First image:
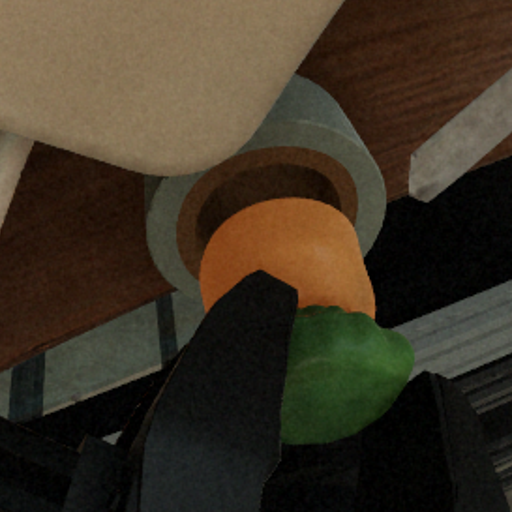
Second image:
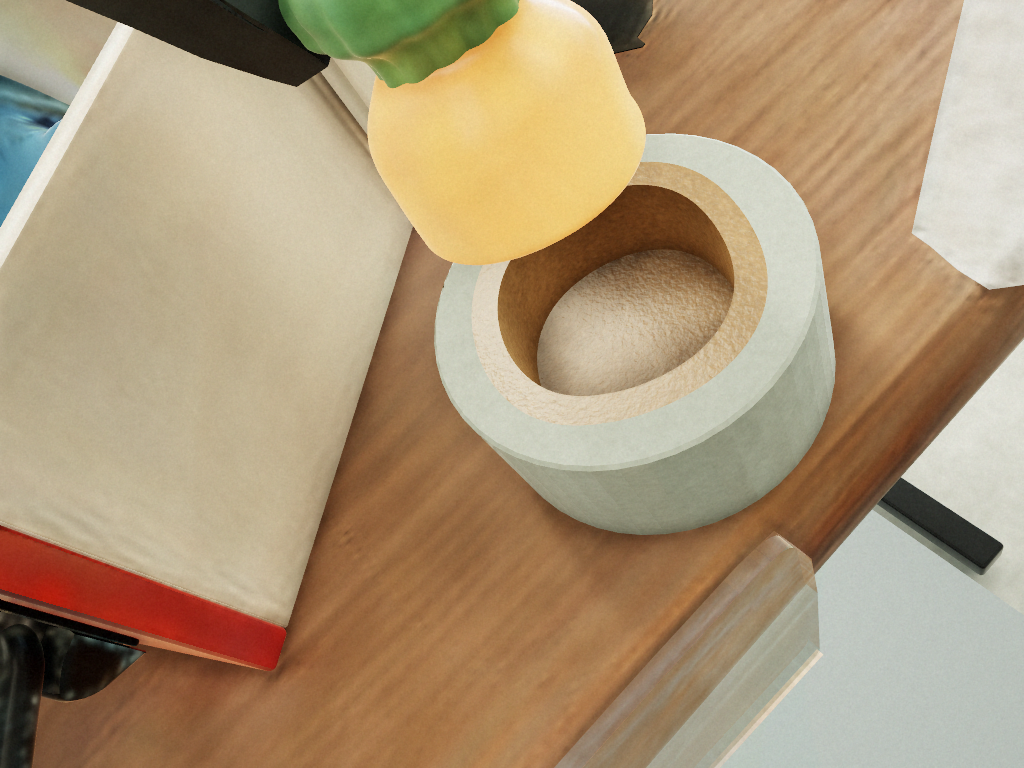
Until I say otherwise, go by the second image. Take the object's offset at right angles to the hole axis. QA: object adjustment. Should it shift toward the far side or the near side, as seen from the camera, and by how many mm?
Near side, 7.5 mm

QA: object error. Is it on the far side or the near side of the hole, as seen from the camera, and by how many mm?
Far side, 7.5 mm

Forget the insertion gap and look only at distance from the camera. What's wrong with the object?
Too far from the camera.

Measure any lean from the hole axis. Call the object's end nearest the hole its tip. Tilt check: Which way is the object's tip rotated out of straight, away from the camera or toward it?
The tip is rotated 9° toward the camera.

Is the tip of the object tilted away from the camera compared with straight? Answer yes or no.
no

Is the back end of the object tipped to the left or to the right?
left

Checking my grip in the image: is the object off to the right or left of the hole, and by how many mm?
Left, 2.5 mm
